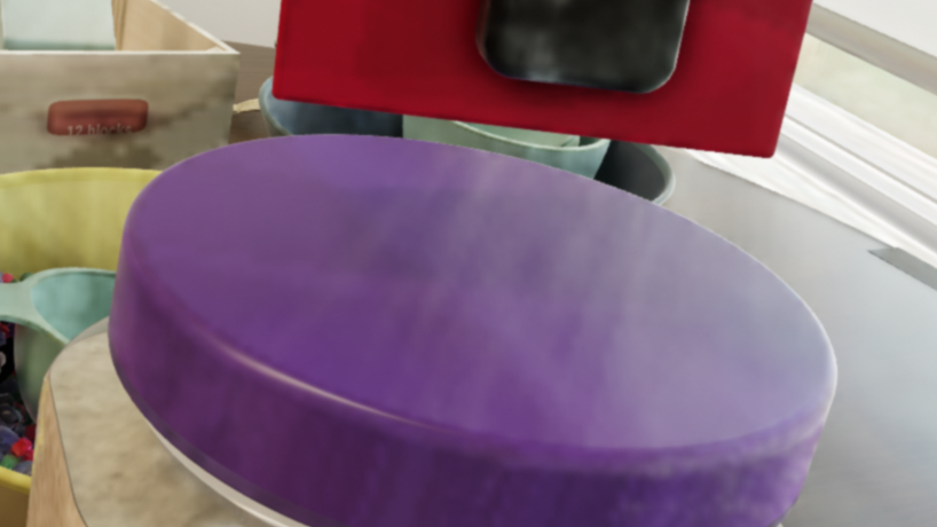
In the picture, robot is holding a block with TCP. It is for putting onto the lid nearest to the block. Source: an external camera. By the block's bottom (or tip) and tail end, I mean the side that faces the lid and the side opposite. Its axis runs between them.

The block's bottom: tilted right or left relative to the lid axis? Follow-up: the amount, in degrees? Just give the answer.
Right, 4°
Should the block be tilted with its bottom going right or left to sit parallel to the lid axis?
Left
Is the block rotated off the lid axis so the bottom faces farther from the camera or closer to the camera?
Closer
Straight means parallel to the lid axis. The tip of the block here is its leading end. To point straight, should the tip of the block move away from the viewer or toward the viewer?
away
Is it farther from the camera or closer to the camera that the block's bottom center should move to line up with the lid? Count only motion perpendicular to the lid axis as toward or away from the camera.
Farther
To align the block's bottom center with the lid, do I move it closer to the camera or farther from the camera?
Farther
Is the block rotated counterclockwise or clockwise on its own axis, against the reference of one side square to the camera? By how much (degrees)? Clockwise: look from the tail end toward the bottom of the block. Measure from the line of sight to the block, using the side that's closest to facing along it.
Counterclockwise, 10°
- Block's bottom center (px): [510, 101]
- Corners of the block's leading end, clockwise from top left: [280, 50], [705, 102], [775, 161], [270, 100]
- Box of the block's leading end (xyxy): [270, 50, 775, 161]
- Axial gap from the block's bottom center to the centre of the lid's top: 21.7 mm
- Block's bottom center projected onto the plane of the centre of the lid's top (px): [472, 256]
